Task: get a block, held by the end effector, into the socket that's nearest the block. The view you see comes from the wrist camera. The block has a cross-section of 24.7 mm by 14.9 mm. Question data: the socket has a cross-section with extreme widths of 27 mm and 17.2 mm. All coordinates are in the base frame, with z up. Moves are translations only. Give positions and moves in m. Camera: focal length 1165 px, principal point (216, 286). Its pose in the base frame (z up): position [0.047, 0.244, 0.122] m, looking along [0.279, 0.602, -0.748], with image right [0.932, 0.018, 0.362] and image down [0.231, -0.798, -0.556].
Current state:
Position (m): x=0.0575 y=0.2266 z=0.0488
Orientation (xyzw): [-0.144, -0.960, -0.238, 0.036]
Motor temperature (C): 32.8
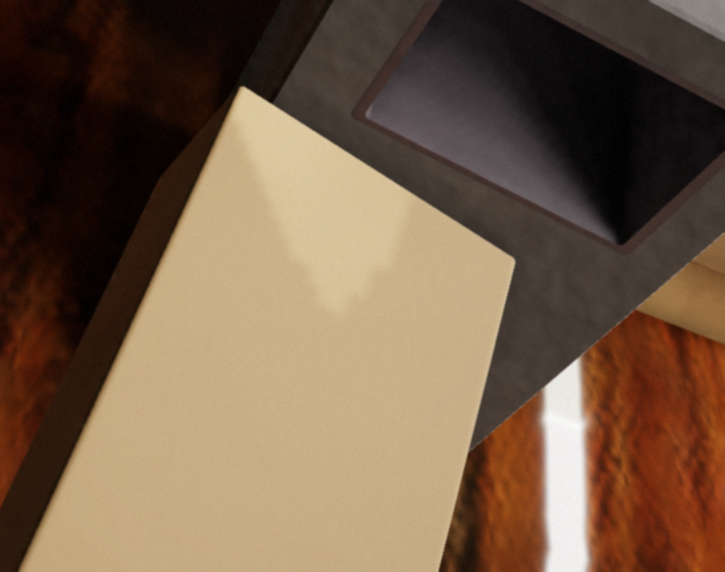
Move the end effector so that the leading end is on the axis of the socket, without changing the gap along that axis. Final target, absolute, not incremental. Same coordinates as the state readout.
x=0.0717 y=0.2228 z=0.0537

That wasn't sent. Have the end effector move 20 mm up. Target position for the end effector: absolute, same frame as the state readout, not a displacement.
x=0.0575 y=0.2266 z=0.0688
